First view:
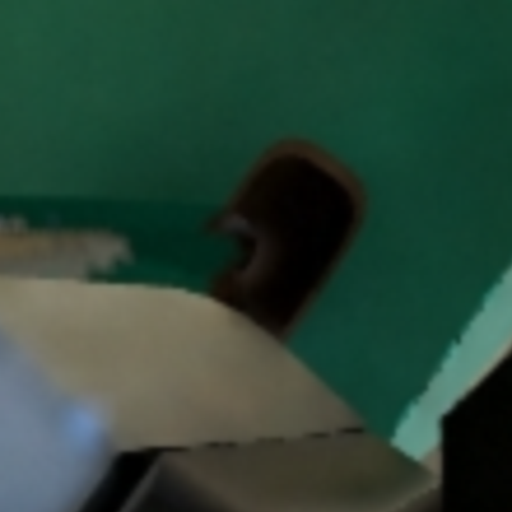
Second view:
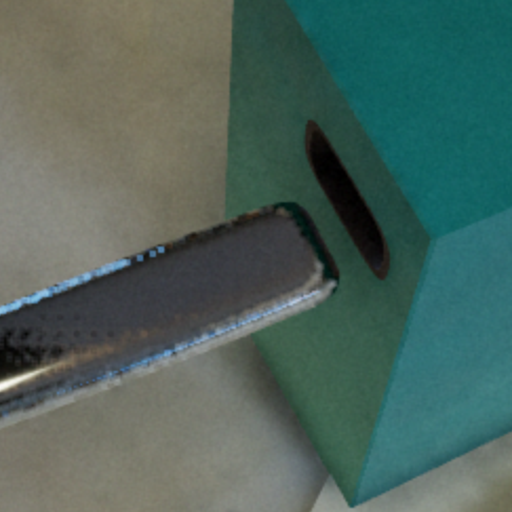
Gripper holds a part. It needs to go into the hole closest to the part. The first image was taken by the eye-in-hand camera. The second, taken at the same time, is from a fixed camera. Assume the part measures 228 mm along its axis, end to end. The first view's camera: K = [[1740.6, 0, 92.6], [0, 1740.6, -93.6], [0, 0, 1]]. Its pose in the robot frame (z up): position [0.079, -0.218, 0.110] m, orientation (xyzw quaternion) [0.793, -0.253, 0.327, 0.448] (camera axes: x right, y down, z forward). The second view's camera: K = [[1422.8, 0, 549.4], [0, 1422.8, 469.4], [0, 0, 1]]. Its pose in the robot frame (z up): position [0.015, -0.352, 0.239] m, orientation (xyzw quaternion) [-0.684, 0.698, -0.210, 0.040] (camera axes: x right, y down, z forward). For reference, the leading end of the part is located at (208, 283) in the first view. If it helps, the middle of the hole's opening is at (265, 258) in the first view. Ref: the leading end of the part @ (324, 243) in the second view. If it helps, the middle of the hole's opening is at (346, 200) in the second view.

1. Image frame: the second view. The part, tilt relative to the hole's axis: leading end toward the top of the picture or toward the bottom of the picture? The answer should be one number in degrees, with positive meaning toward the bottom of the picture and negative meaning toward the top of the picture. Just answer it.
+1
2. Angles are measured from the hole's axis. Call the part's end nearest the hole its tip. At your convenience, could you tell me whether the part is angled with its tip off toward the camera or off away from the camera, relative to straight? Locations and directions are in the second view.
Toward
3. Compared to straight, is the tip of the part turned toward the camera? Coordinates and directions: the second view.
Yes
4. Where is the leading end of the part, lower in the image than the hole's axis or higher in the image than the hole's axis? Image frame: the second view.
Lower
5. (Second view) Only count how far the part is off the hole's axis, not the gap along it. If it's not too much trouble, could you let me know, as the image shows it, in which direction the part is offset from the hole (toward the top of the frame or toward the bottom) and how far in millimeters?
Toward the bottom of the frame, 4.0 mm
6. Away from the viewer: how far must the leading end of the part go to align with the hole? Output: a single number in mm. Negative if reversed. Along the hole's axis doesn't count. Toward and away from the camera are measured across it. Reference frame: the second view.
-0.1
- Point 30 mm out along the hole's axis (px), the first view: (136, 295)
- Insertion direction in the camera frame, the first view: [0.40, 0.09, 0.91]
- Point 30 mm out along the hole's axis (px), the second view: (127, 285)
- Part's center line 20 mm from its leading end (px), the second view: (176, 299)
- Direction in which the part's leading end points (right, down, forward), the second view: [0.87, -0.40, 0.29]
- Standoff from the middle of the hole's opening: 4.9 mm
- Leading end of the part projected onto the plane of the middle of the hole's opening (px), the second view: (358, 229)
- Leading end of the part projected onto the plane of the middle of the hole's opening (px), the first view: (227, 278)
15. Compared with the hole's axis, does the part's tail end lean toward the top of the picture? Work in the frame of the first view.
Yes
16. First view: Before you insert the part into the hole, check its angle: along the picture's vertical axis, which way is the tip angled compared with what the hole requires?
Down
